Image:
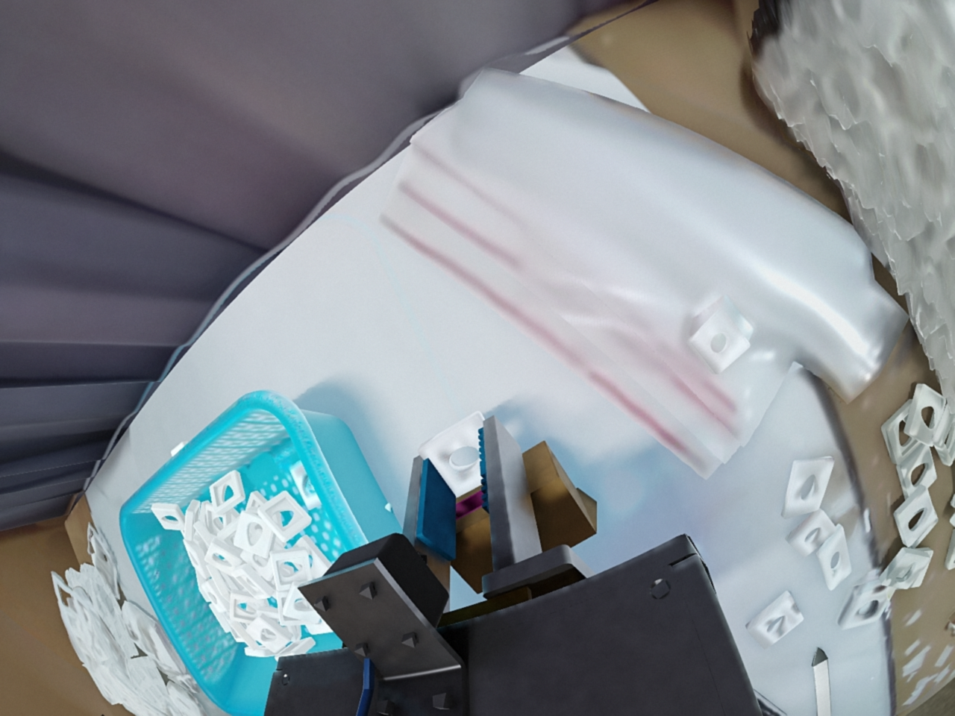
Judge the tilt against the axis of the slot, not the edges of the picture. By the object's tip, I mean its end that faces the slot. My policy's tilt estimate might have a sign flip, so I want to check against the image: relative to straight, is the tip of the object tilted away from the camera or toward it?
The tip is tilted toward the camera.

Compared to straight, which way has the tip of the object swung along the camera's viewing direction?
Toward the camera

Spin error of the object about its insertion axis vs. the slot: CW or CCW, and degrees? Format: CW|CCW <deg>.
CW 3.0

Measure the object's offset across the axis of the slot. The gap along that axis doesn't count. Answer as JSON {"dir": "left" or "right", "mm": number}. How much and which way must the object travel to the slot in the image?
{"dir": "left", "mm": 4.3}

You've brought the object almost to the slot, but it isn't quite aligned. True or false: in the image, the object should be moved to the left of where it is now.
True

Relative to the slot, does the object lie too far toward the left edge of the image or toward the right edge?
It lies too far toward the right edge.

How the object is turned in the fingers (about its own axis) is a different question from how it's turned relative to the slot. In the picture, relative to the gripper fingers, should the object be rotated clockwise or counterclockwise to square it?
It should be rotated clockwise.

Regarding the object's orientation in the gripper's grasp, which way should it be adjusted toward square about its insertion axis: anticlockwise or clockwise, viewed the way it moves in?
Clockwise
